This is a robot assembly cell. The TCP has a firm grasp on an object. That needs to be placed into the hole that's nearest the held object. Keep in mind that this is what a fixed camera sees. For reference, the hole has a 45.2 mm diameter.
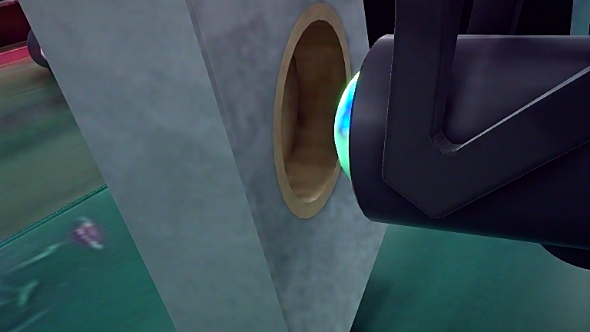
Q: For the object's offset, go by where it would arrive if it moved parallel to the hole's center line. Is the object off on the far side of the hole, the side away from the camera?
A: No
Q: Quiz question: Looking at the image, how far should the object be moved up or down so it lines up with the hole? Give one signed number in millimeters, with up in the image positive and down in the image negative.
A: +2.9 mm
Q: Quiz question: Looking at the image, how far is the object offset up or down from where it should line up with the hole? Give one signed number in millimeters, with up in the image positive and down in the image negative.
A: -2.9 mm
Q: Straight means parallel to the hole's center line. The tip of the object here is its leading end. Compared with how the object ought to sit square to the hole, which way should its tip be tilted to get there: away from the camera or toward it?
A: Toward it
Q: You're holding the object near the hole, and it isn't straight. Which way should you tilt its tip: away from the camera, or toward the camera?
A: toward
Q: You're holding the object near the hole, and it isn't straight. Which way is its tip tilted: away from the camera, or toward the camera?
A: away
